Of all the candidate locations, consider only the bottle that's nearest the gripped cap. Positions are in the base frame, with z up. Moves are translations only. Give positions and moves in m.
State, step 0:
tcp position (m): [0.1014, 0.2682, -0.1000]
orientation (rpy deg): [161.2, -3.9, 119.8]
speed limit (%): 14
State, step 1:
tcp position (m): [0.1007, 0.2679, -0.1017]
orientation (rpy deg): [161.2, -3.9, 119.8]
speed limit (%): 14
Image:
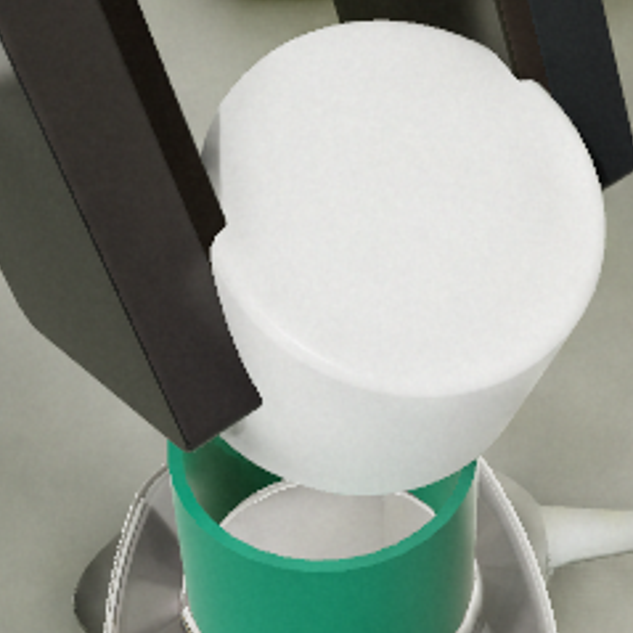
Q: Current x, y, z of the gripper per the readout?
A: [0.1007, 0.2679, -0.1017]
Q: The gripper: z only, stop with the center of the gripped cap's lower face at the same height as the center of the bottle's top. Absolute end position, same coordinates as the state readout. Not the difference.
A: [0.1007, 0.2679, -0.1112]
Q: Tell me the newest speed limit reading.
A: 14%
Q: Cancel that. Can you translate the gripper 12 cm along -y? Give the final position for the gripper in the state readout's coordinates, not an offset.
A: [0.1007, 0.1479, -0.1017]
